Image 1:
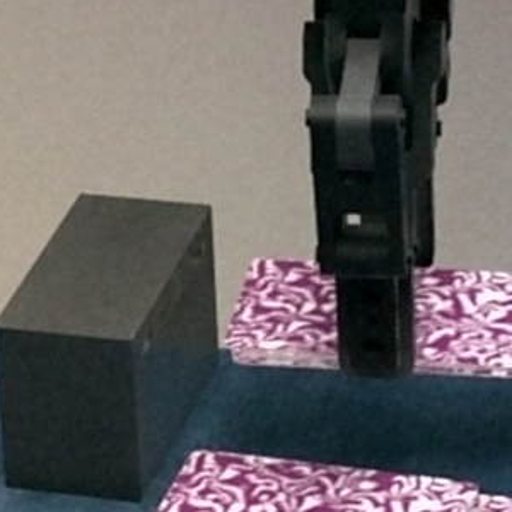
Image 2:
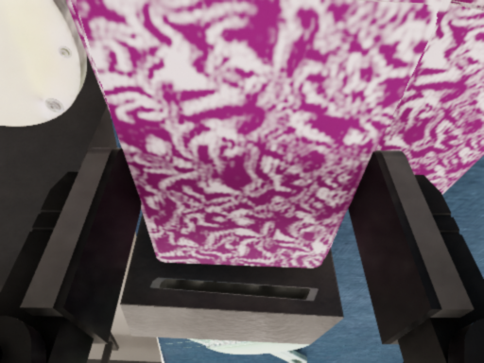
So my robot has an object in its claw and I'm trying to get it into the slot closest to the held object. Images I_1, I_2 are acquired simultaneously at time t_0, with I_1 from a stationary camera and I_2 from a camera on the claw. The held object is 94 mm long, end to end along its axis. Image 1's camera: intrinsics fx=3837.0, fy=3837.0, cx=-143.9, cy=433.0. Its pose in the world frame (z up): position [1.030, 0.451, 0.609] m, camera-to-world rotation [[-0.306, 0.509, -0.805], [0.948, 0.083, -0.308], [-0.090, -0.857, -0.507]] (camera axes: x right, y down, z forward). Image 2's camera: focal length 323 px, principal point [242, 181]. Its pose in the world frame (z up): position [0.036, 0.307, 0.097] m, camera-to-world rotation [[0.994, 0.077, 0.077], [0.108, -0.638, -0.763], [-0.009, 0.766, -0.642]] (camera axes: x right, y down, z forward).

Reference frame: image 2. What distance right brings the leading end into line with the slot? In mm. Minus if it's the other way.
1.3
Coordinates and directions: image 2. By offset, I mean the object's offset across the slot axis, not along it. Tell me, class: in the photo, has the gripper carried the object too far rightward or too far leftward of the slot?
It has carried it too far leftward.
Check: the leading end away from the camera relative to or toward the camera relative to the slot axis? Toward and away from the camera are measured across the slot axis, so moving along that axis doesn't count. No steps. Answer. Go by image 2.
Away
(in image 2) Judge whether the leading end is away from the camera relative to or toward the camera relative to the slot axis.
Away
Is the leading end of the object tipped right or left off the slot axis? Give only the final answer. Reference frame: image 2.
Right
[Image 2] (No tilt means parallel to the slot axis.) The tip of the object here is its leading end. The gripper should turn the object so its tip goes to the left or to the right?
So the tip goes to the left.
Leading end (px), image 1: [234, 307]
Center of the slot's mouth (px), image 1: [174, 295]
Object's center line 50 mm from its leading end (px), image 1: [402, 316]
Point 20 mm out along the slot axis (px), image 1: [238, 301]
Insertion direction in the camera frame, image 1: [-0.93, -0.11, 0.35]
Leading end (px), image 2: [243, 262]
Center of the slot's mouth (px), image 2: [237, 289]
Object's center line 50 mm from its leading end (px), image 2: [247, 163]
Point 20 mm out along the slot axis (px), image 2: [245, 267]
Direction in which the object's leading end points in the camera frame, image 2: [-0.01, 0.67, 0.75]
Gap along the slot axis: 18.8 mm
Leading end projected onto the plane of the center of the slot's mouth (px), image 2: [236, 283]
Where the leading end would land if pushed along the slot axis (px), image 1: [175, 301]
